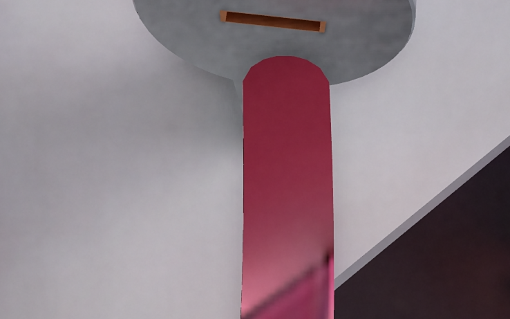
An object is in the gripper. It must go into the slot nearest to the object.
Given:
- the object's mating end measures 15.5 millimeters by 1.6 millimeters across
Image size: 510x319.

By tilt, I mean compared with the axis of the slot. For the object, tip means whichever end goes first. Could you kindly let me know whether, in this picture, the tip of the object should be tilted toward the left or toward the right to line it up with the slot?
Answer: The tip should be tilted toward the right.
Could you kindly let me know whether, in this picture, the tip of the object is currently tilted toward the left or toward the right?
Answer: The tip is tilted toward the left.
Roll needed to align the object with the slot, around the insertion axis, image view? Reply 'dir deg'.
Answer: ccw 5
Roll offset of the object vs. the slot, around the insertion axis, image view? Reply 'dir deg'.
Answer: cw 5
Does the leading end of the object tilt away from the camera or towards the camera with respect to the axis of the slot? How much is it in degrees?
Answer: 6° towards
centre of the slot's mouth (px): (272, 21)
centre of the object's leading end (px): (288, 57)
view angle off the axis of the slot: 57°
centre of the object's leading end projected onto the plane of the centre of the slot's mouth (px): (292, 22)
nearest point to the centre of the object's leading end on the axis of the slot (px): (268, 56)
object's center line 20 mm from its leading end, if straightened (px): (277, 163)
